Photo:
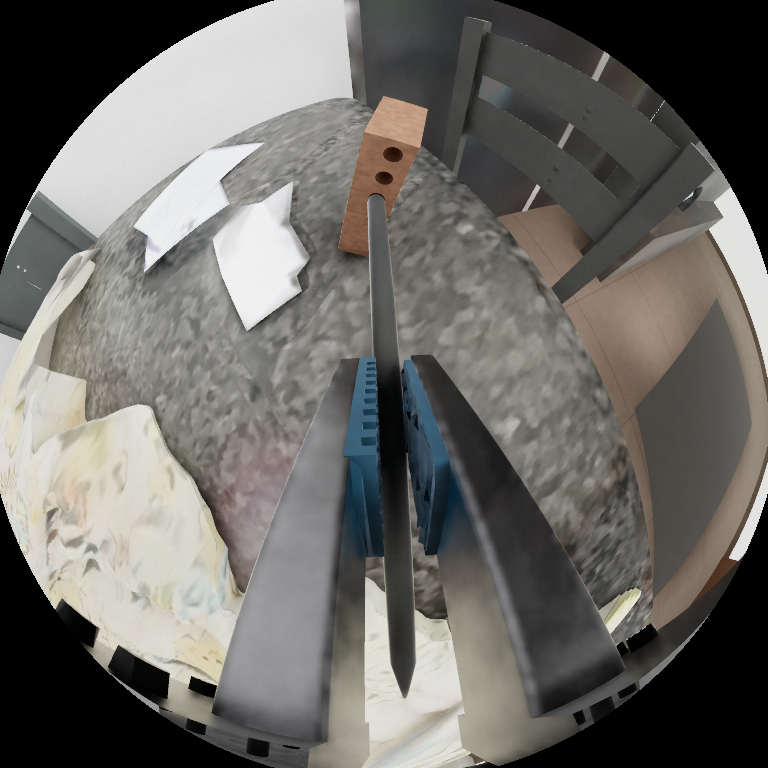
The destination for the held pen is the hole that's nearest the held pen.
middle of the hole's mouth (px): [384, 178]
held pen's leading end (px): [376, 199]
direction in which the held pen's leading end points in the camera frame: [-0.05, -0.95, 0.31]
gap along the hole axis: 20.0 mm
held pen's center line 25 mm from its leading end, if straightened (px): [364, 240]
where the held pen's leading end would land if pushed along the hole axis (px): [383, 174]
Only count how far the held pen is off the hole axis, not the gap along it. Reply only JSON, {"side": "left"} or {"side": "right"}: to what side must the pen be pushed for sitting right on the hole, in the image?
{"side": "right"}
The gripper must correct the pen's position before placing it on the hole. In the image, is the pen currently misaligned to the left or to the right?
To the left
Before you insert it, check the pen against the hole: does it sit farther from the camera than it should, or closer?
Closer
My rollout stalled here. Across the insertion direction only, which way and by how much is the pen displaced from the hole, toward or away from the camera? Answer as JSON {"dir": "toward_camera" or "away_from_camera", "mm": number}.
{"dir": "toward_camera", "mm": 2.3}
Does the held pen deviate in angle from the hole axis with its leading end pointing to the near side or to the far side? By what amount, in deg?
far side, 12 deg
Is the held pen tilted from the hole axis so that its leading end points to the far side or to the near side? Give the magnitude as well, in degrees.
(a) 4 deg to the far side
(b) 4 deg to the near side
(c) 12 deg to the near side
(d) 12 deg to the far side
d
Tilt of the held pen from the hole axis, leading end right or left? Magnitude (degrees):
left, 10 deg
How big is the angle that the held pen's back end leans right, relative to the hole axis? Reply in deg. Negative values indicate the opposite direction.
10
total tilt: 16 deg
